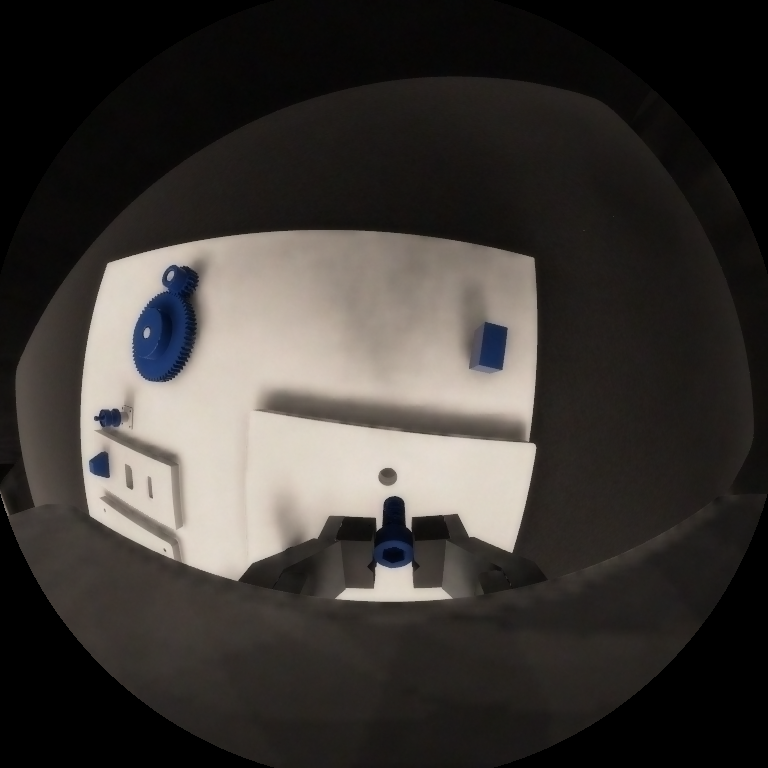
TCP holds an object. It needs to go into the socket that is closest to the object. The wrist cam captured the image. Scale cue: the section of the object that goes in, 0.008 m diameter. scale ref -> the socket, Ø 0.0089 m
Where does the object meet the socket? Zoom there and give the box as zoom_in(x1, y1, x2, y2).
zoom_in(330, 420, 470, 560)
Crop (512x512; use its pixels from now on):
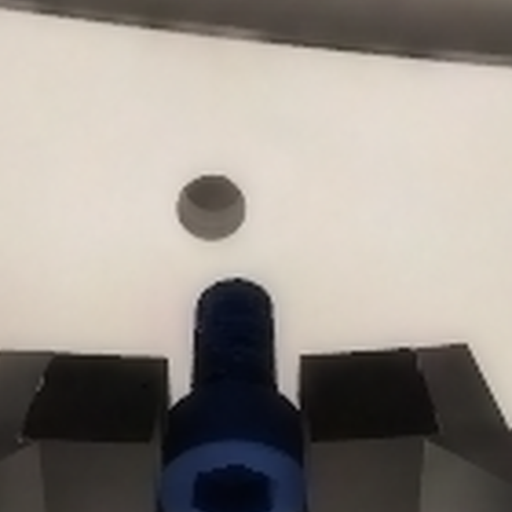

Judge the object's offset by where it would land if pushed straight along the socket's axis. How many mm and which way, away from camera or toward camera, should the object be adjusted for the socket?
3 mm toward the camera.

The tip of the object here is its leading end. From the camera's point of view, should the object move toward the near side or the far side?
Toward the near side.

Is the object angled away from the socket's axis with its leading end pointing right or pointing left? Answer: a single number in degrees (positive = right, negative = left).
-0.7

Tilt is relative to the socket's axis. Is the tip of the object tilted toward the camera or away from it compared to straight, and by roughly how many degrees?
Toward the camera, 12.7°

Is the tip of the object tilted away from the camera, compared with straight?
No
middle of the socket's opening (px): (211, 208)
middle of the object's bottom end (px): (234, 306)
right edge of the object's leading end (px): (273, 307)
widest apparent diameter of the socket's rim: 69 px
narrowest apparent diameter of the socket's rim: 64 px
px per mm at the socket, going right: 7.6
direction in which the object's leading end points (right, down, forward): [0.03, -0.17, 0.99]
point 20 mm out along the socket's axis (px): (207, 256)
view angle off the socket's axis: 16.3°
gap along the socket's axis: 29 mm
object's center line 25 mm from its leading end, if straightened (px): (233, 416)
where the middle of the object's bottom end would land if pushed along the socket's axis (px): (234, 226)
